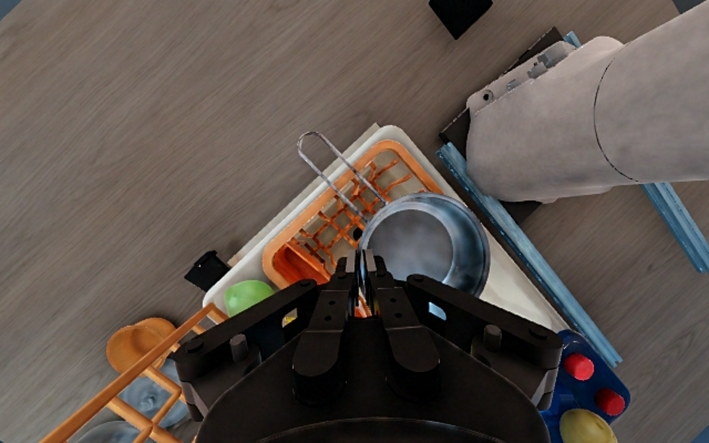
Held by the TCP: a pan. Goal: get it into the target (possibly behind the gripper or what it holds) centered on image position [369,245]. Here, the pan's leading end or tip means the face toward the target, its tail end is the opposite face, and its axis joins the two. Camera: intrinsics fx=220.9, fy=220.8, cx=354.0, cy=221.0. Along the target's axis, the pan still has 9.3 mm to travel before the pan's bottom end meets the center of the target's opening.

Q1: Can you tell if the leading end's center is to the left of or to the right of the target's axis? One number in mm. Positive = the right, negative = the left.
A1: 32.9
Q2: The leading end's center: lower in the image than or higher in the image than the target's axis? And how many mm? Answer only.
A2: Lower, 6.2 mm
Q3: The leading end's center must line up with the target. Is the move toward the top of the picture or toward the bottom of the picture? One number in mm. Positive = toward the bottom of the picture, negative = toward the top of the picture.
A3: -6.2
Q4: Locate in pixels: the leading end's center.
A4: (410, 254)
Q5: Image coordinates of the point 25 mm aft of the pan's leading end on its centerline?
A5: (422, 261)
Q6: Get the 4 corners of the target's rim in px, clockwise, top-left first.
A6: (264, 261), (389, 141), (467, 230), (350, 342)
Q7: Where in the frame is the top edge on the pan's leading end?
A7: (410, 202)
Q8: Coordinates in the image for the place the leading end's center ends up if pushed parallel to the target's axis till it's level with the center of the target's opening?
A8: (406, 251)
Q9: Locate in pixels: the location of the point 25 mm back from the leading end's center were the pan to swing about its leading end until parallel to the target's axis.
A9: (422, 262)
